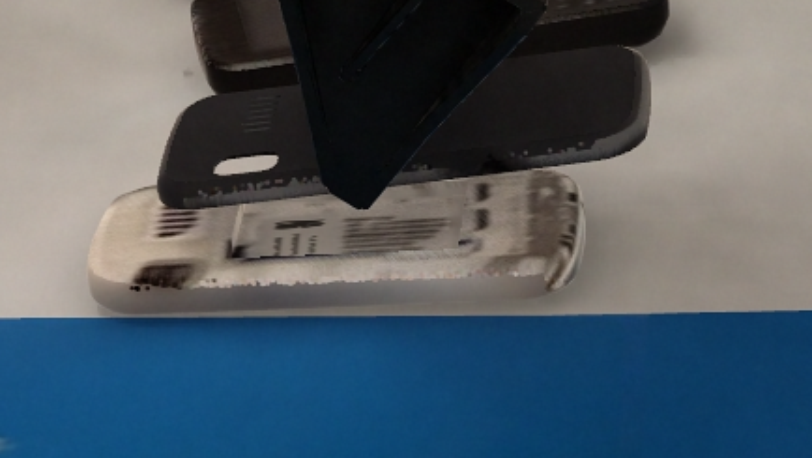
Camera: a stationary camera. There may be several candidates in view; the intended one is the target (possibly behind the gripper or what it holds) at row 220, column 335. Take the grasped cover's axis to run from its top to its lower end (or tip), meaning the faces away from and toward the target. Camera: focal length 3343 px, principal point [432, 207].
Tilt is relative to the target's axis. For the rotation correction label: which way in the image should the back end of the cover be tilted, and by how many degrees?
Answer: Right, 5°
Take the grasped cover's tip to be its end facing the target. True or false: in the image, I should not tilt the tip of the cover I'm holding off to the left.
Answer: False
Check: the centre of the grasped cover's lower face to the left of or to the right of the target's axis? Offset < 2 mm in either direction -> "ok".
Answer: Right
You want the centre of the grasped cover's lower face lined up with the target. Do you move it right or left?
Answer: Left
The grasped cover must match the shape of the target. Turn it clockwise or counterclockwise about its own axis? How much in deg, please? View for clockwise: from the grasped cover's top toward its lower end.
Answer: 0°
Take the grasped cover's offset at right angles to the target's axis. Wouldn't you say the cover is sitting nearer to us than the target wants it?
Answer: No
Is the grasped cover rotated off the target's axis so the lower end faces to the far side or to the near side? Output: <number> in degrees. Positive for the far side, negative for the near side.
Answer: -1
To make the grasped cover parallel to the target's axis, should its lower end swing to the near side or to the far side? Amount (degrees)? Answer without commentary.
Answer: 1° to the far side
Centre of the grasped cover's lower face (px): [406, 135]
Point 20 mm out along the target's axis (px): [326, 147]
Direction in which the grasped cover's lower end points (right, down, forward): [0.17, 0.87, 0.46]
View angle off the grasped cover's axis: 64°
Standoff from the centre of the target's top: 17.7 mm
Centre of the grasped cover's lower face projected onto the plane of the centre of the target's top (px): [412, 199]
